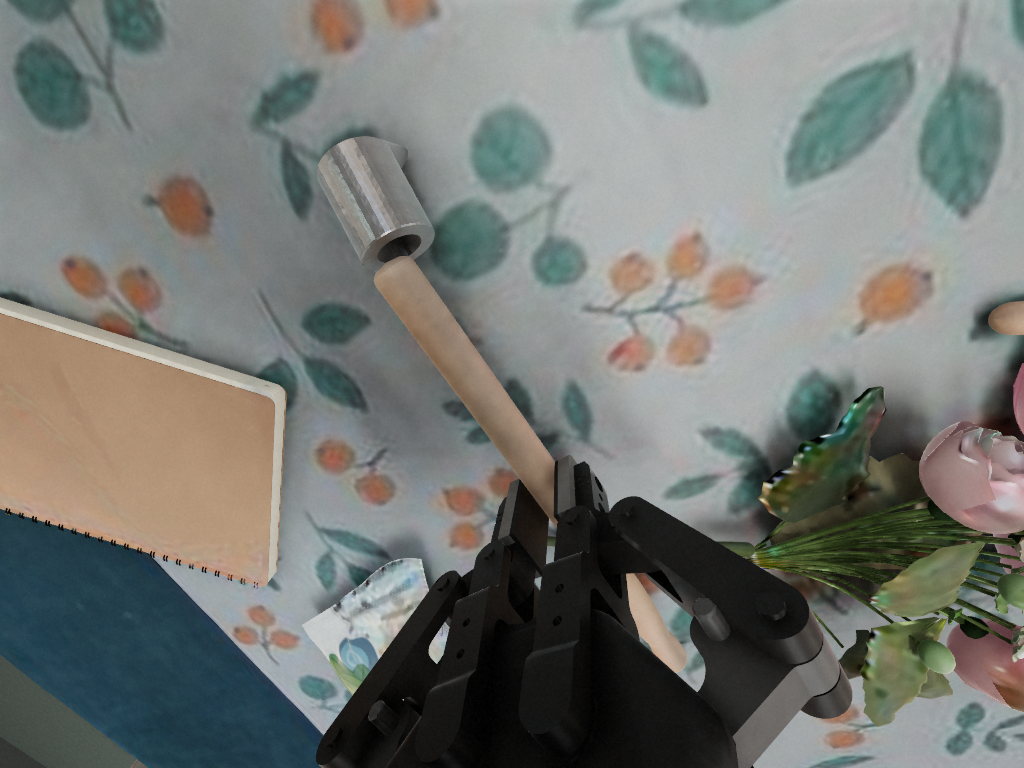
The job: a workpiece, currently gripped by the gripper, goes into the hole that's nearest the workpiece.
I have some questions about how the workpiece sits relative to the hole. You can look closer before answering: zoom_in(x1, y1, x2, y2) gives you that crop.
zoom_in(290, 210, 500, 420)
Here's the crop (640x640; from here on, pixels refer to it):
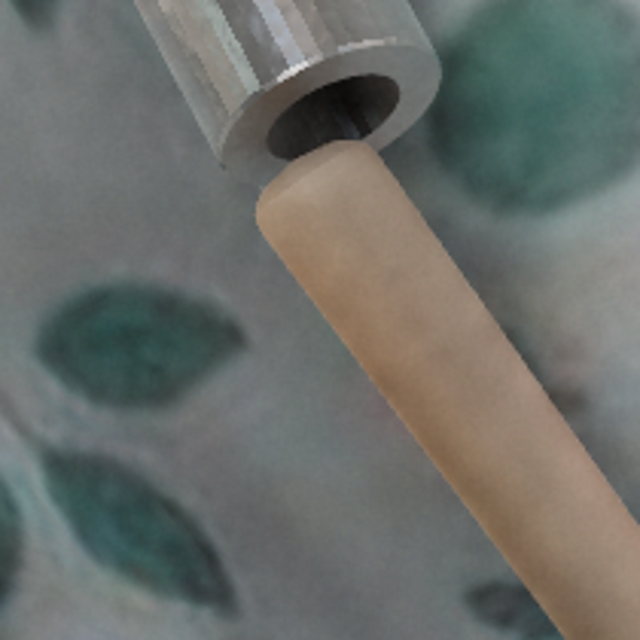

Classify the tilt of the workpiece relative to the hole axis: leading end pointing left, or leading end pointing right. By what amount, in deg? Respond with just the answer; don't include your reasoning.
8° left

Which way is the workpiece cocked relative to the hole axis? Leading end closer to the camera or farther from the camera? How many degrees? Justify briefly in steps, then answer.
If it were straight, the workpiece would be seen about 66° from end-on
It's seen about 85° from end-on
Its back end leans 85 - 66 = 19° farther from the camera, so its leading end points closer to the camera
Answer: 19° closer

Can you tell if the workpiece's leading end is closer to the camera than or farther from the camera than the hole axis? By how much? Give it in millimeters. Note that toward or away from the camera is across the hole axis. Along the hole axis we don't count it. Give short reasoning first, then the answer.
Leading end at (295, 159), hole at (334, 119)
Gap along the axis ≈ 3.2 mm
Pushed straight in, it lands at (282, 135)
Its miss has a component of 7.9 px closer to the camera
Scale that way ≈ 3.95 px/mm
Offset = 7.9 / 3.95 = 2.0 mm
Answer: 2.0 mm closer
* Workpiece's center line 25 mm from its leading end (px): (426, 340)
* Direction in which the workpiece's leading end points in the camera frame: [-0.54, -0.79, -0.29]
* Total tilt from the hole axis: 21°
